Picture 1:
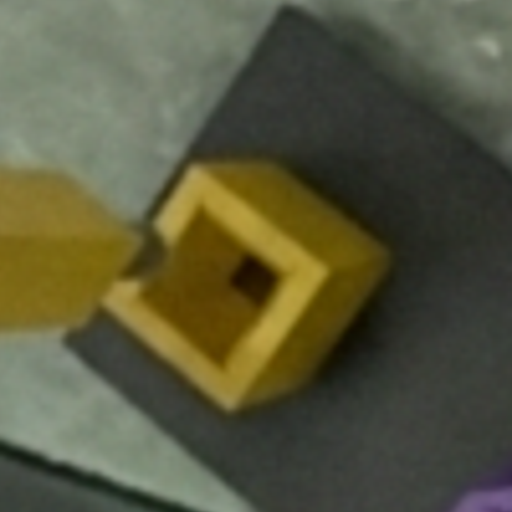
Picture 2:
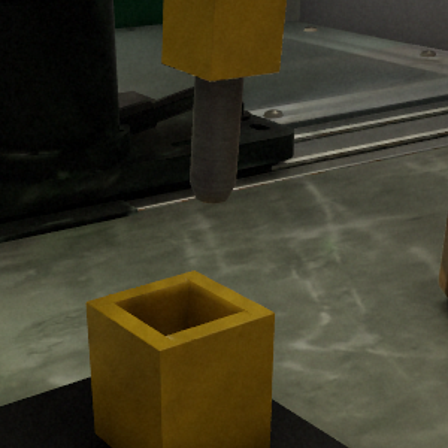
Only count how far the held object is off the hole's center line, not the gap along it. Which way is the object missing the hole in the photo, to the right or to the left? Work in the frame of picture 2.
It's missing it to the right.
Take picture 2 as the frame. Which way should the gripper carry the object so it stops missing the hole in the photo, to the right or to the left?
It should carry it to the left.
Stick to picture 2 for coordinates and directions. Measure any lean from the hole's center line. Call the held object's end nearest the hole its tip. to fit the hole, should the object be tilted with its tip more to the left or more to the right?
right
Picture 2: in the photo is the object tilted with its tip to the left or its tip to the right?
left
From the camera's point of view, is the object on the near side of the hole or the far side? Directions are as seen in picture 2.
The near side.
